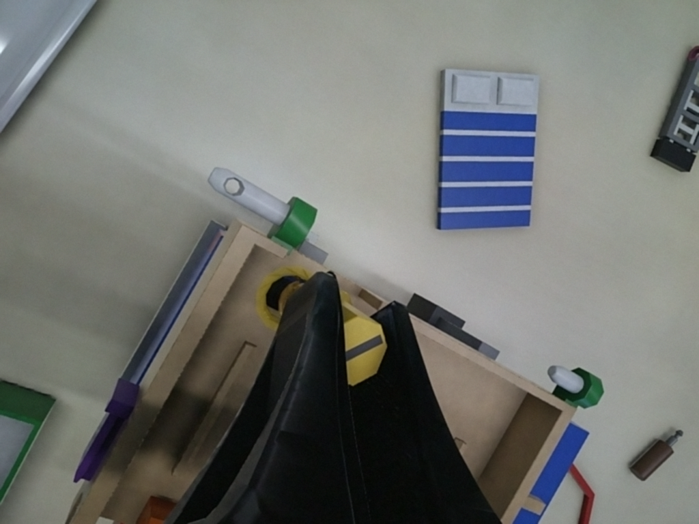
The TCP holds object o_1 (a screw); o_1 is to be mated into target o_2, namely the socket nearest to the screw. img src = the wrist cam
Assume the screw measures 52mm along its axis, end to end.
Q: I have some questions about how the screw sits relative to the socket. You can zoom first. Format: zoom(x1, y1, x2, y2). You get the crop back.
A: zoom(230, 210, 390, 370)
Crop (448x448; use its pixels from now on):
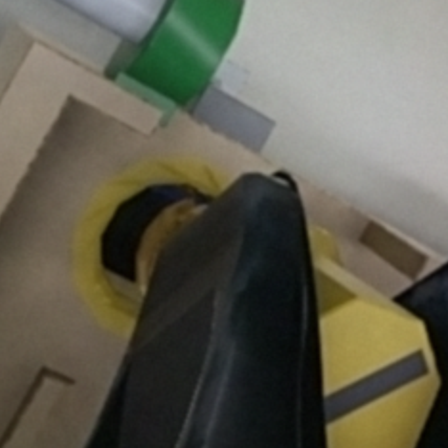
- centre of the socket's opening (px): (170, 252)
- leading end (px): (195, 261)
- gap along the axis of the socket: 9.9 mm
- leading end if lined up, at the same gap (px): (184, 270)
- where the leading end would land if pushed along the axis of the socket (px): (181, 243)
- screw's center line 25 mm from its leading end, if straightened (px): (239, 314)
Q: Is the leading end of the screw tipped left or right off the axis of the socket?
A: left
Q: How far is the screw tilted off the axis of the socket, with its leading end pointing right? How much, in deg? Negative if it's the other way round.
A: -5
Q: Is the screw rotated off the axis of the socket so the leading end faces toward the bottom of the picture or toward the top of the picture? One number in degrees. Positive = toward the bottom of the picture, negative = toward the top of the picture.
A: -1
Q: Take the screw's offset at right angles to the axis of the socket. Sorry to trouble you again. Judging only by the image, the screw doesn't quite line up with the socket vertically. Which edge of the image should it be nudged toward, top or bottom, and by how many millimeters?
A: Bottom, 1.2 mm
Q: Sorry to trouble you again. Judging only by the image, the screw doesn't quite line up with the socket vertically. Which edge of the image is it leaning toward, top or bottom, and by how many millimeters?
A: Top, 1.2 mm
